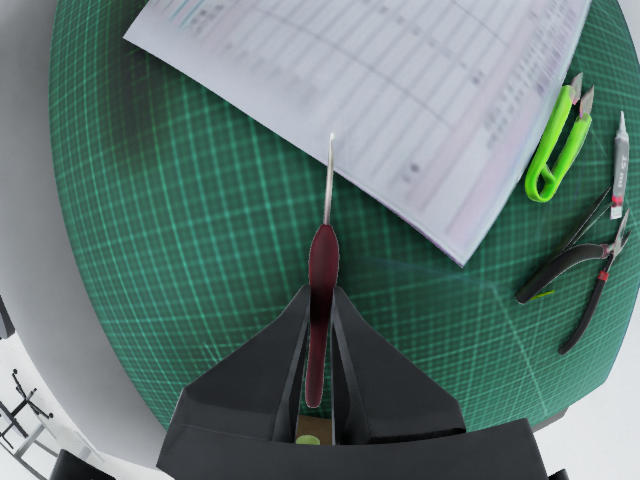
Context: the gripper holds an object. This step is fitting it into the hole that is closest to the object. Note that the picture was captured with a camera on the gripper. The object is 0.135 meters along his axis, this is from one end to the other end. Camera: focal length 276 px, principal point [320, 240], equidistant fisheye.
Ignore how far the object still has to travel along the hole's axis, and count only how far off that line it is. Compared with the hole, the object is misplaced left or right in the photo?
Right
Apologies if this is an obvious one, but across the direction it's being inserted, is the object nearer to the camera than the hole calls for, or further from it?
further
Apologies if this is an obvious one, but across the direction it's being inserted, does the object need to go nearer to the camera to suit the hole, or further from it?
nearer
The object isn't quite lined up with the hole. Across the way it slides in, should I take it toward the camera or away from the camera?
toward
